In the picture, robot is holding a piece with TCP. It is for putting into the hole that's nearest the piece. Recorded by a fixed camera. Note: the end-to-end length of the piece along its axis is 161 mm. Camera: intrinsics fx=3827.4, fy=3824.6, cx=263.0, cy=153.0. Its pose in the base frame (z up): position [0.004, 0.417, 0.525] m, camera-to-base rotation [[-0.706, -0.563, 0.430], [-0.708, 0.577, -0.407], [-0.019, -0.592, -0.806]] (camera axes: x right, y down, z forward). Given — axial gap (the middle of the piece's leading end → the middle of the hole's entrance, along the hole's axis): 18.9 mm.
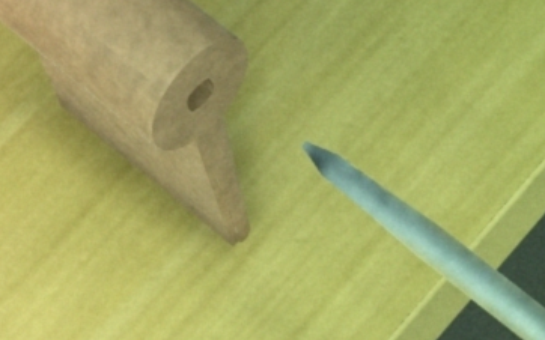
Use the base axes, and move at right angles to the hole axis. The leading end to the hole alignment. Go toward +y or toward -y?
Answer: +y

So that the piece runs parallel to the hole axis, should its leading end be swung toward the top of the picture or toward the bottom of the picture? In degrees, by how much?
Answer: 0.2° up

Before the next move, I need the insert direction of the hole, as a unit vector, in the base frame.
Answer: [1.00, 0.00, 0.00]

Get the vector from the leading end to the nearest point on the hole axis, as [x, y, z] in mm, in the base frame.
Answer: [0.0, 4.2, -0.8]

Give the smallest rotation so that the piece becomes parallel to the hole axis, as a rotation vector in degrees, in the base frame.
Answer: [0, 0, 0]

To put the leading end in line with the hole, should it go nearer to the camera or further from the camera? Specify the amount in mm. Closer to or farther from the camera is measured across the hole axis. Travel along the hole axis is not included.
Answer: 1 mm nearer

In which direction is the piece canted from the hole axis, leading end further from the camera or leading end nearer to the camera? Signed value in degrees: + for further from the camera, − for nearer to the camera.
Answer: -0.4
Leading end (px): (305, 144)
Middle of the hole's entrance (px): (200, 95)
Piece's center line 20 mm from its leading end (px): (399, 218)
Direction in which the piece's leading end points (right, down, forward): [-0.71, -0.56, 0.42]
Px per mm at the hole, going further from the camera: 2.9
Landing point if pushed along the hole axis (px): (219, 76)
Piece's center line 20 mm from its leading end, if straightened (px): (398, 218)
